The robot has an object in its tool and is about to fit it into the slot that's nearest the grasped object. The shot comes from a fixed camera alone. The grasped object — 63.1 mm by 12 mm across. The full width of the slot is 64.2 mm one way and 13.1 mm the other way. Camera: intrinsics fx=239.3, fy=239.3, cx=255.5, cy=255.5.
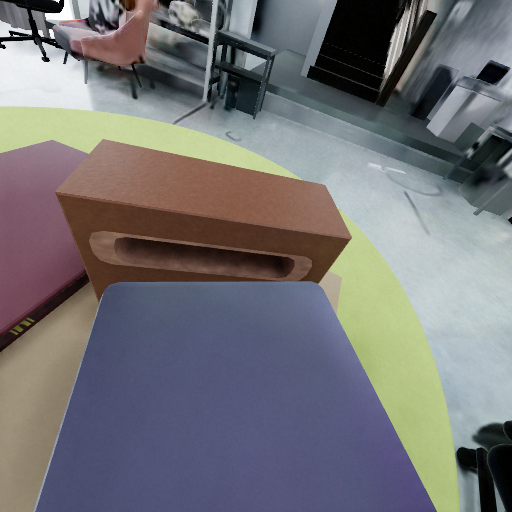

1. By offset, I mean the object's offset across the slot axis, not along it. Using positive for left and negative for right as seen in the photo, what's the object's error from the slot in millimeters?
-4.9 mm

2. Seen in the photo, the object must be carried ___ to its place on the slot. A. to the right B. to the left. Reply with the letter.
B

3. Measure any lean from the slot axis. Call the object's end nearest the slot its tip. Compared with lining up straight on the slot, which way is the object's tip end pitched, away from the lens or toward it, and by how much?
Away from the lens, 4°

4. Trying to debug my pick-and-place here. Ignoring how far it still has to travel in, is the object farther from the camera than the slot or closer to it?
Closer

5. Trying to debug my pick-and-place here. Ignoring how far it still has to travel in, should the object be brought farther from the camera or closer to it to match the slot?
Farther

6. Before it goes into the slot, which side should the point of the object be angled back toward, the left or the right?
It should be angled back toward the right.
